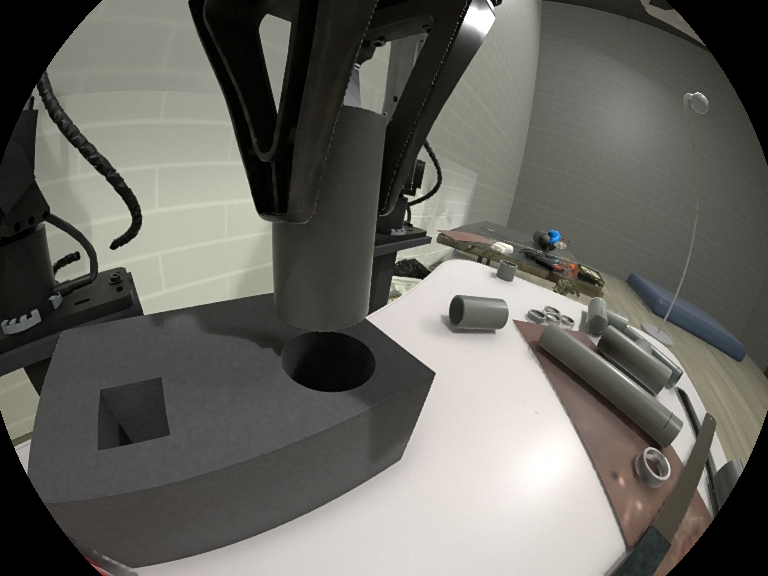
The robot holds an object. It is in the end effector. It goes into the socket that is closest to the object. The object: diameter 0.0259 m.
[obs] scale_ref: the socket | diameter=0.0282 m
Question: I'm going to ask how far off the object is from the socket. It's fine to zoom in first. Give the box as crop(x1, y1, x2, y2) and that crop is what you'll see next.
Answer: crop(170, 90, 500, 420)
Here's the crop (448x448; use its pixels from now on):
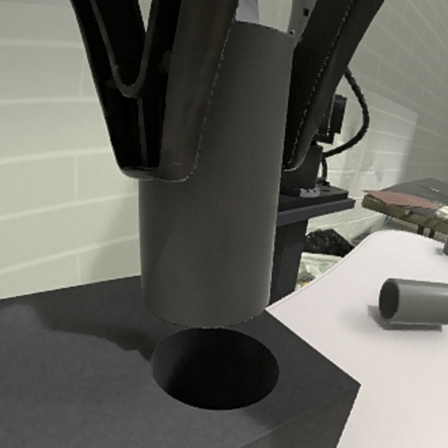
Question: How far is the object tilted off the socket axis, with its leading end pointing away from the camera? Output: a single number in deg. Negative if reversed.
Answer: -2.2
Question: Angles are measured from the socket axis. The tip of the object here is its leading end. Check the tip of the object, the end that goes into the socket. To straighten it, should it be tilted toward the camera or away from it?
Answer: Away from it
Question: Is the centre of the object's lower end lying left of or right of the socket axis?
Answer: left
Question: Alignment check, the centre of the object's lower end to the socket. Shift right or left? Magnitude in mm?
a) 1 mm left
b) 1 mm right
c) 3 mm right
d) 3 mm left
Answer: c
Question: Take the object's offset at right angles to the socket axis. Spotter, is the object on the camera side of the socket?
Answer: No
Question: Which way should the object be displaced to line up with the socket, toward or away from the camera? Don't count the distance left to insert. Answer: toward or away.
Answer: toward
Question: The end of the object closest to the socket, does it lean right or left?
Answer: It leans right.
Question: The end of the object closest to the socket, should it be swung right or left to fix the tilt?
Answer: It should be swung left.
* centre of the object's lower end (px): [205, 295]
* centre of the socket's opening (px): [215, 363]
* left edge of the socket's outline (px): [150, 357]
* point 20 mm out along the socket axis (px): [222, 282]
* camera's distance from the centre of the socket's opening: 8.3 cm
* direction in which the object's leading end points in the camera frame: [-0.10, 0.92, 0.38]
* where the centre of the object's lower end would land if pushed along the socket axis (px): [202, 352]
